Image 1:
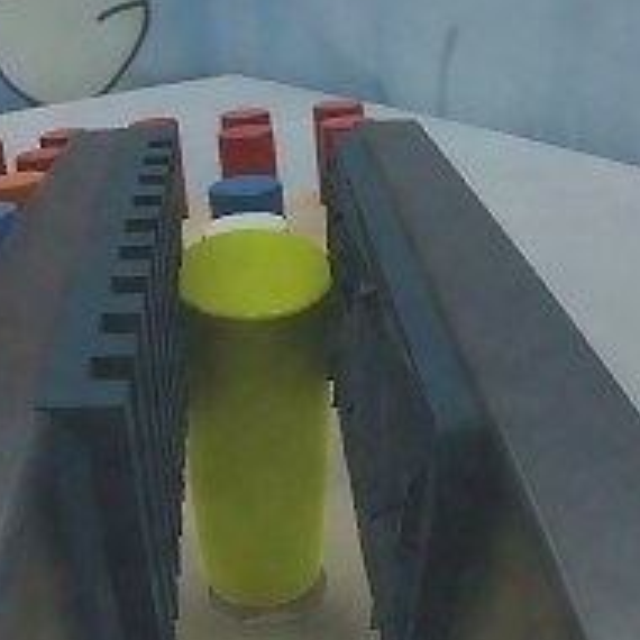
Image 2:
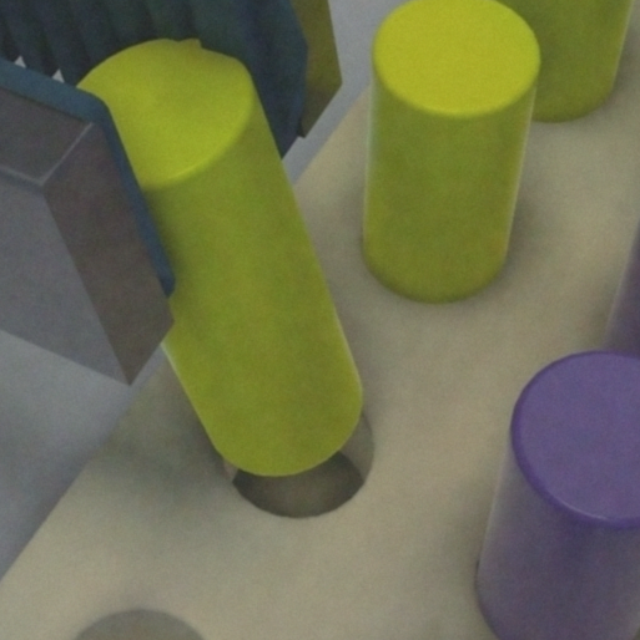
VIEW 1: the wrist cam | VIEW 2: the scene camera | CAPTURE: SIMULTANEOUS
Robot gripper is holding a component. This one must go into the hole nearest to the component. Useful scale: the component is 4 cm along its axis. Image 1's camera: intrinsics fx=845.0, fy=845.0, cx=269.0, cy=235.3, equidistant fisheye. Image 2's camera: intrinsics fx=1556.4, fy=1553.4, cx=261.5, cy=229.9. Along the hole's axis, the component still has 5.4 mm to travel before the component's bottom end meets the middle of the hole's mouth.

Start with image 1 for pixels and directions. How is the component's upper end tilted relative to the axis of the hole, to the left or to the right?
right

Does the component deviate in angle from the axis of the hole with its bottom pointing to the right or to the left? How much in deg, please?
left, 3°

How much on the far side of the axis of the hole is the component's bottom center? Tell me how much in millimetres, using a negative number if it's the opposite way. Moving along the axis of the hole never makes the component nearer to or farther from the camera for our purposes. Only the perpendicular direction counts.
-1

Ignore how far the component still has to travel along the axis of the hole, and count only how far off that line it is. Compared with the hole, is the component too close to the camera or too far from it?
Too close

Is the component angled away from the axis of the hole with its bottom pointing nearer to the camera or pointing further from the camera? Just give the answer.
further

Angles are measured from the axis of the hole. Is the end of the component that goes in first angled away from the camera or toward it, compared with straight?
away
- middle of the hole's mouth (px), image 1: (268, 583)
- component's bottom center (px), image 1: (261, 558)
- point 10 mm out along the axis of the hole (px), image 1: (260, 519)
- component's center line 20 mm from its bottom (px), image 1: (257, 437)
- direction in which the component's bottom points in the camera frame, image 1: [0.01, 0.86, 0.51]
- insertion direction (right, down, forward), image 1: [0.09, 0.94, 0.32]
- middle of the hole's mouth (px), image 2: (297, 446)
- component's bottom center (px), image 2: (284, 407)
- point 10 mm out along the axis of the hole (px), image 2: (296, 392)
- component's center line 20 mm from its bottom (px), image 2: (227, 277)
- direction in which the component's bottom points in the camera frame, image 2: [0.24, 0.61, 0.76]
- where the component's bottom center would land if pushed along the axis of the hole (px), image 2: (285, 435)
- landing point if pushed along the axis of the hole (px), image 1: (265, 591)

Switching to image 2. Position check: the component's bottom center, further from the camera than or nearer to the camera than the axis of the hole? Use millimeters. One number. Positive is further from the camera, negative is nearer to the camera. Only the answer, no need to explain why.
1
